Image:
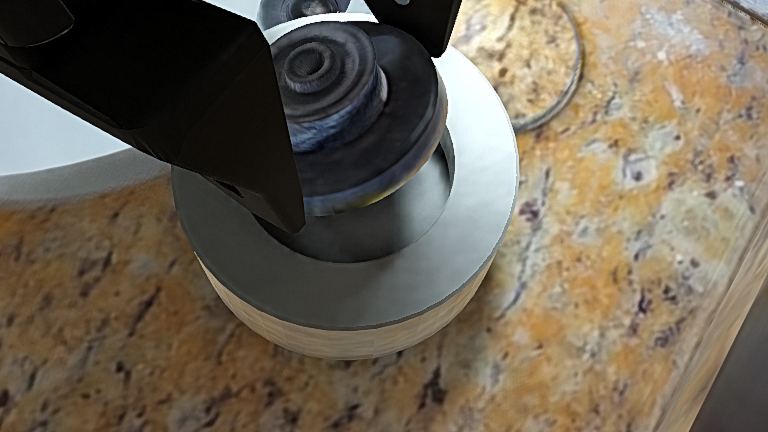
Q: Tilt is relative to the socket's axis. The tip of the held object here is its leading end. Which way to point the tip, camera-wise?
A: Away from the camera.
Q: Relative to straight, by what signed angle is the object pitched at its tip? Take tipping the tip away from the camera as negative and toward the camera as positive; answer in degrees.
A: +13°
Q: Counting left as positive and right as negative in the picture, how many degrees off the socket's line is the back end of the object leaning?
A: 16°
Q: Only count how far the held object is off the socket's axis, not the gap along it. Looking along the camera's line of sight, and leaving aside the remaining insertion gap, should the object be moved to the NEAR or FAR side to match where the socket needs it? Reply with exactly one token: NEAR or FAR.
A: NEAR
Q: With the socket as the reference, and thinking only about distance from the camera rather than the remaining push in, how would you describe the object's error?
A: Further from the camera than the target
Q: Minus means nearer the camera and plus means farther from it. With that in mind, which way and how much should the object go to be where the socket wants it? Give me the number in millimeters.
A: -4.1 mm
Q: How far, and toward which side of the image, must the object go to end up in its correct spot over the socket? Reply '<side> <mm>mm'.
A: right 2.0mm
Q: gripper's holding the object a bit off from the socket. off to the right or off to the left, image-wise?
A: to the left
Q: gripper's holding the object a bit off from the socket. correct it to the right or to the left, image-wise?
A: to the right
